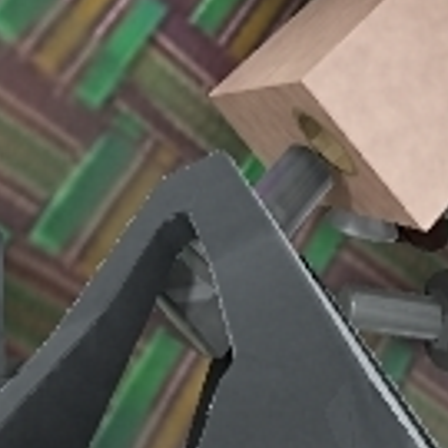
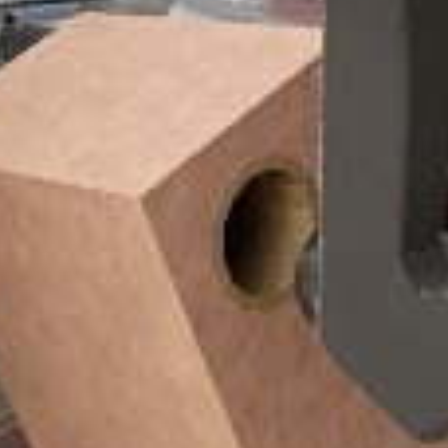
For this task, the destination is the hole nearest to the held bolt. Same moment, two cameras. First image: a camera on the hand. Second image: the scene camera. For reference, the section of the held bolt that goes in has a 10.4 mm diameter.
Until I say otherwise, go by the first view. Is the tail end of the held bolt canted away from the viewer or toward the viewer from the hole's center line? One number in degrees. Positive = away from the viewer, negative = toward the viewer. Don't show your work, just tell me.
-4.2
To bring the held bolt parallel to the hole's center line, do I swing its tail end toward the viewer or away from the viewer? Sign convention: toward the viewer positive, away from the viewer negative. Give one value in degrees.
-4.2
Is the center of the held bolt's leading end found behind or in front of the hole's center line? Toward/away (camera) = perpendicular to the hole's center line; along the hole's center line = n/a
behind
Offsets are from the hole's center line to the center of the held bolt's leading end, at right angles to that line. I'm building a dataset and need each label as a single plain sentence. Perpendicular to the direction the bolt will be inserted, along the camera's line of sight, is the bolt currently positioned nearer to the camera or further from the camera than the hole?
It is positioned further from the camera.
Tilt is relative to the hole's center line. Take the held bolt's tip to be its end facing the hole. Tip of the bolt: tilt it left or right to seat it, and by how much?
Right by 3.4°
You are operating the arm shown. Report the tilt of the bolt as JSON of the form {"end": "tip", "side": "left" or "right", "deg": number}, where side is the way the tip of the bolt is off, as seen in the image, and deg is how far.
{"end": "tip", "side": "left", "deg": 3.4}
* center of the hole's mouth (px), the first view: [323, 142]
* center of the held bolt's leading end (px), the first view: [314, 160]
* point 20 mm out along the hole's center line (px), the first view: [243, 224]
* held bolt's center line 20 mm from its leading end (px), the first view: [243, 244]
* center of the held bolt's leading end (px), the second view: [319, 275]
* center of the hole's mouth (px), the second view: [269, 233]
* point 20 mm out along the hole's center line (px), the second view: [430, 266]
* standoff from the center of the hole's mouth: 1.5 mm
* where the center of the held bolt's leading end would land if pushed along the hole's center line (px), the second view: [308, 273]
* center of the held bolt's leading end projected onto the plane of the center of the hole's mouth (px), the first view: [320, 154]
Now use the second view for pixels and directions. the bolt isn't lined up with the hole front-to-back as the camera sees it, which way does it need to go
forward, toward the camera
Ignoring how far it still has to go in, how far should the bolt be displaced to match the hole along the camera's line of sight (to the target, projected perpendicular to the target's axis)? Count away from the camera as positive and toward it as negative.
-7.0 mm
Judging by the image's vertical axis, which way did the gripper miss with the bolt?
Down
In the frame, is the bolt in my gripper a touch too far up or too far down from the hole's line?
down
